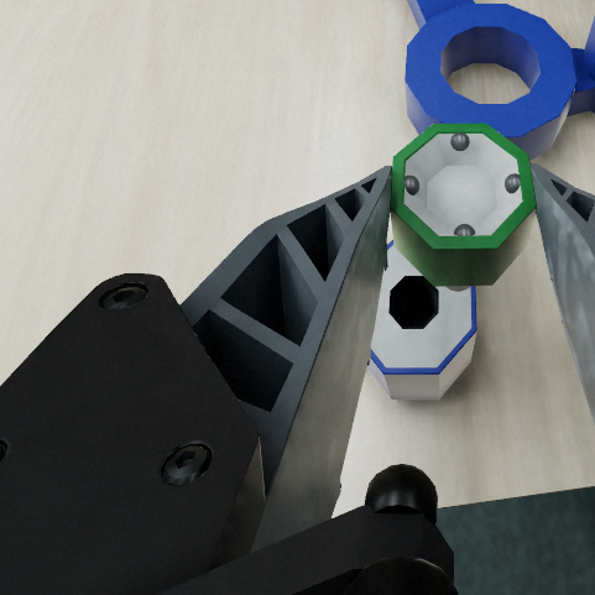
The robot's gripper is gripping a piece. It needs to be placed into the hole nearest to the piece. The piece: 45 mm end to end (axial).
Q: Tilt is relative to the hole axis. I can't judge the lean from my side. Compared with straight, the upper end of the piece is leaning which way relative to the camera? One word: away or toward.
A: away

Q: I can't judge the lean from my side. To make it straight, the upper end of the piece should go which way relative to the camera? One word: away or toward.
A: toward

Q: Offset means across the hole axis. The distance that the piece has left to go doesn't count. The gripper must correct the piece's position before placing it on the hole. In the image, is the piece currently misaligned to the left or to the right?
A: To the right

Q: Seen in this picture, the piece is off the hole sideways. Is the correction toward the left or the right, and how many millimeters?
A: Toward the left, 12 mm

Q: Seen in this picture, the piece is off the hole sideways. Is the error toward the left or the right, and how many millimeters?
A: Toward the right, 12 mm

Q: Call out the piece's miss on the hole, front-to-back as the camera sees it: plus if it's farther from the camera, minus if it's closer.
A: +1 mm
